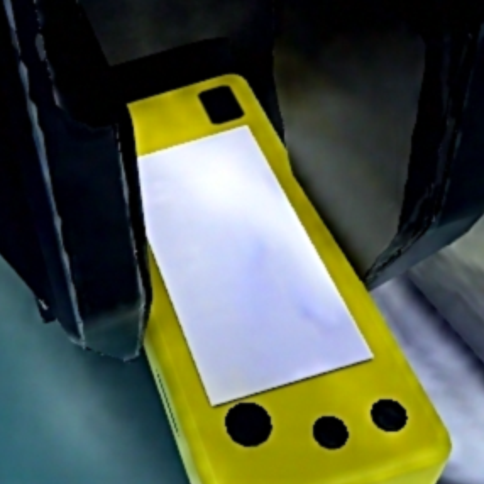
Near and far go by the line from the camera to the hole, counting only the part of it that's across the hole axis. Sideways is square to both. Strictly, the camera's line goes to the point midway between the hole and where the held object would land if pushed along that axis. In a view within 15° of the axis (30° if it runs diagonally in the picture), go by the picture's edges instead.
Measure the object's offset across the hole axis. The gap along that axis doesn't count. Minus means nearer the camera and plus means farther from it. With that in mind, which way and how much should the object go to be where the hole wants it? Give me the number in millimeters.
-2.6 mm

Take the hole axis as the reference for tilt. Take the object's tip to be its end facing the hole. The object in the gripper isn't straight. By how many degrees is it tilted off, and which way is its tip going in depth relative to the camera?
5°, tip toward the camera

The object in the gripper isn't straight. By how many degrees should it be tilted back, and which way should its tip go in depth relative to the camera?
5°, tip away from the camera

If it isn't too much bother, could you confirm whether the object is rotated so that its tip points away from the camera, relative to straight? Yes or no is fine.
No

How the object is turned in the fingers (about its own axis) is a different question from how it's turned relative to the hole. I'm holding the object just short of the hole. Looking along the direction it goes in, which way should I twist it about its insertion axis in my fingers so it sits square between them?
Clockwise

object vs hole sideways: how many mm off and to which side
1.0 mm, right

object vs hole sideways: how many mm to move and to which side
1.0 mm, left
